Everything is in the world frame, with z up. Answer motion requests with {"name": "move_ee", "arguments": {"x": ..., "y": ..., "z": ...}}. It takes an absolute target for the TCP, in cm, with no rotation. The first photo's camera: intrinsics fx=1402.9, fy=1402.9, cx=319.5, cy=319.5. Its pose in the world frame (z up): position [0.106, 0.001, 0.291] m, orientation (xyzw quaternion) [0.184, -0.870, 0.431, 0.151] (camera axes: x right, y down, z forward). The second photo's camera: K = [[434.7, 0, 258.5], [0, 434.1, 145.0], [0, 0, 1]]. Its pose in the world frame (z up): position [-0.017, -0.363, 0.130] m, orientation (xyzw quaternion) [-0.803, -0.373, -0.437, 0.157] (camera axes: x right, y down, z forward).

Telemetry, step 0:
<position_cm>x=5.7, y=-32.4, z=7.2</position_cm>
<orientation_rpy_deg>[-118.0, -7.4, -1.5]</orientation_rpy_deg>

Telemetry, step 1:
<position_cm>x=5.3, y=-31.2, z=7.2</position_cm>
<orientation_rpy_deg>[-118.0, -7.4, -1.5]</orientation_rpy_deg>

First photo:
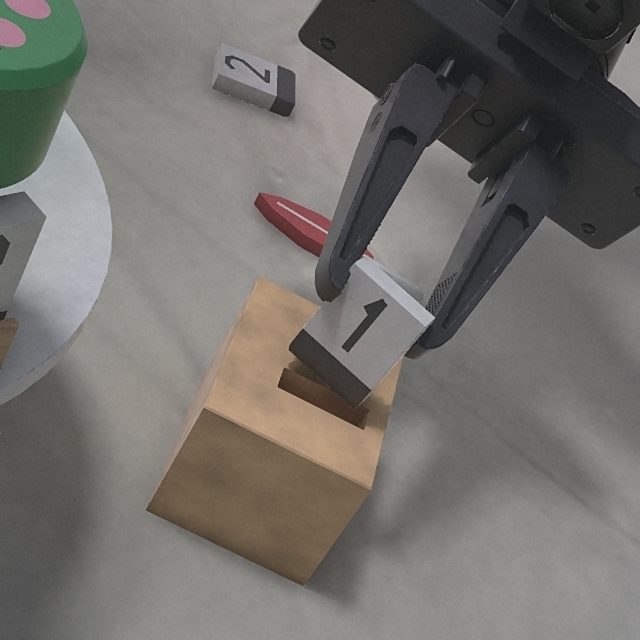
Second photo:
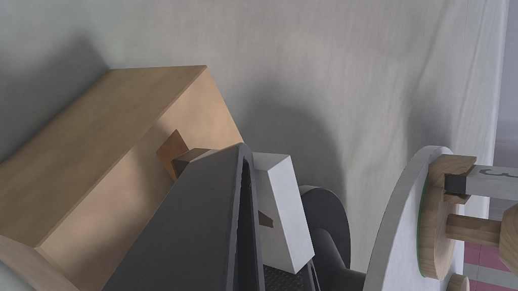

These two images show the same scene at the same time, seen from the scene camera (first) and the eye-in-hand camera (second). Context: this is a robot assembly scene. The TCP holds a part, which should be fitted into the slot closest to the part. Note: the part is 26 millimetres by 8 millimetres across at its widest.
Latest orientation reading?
[-118.0, -7.4, -1.5]
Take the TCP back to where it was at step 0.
{"name": "move_ee", "arguments": {"x": 5.7, "y": -32.4, "z": 7.2}}
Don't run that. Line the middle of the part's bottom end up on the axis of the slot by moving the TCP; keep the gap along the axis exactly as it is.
{"name": "move_ee", "arguments": {"x": 5.0, "y": -30.7, "z": 7.2}}
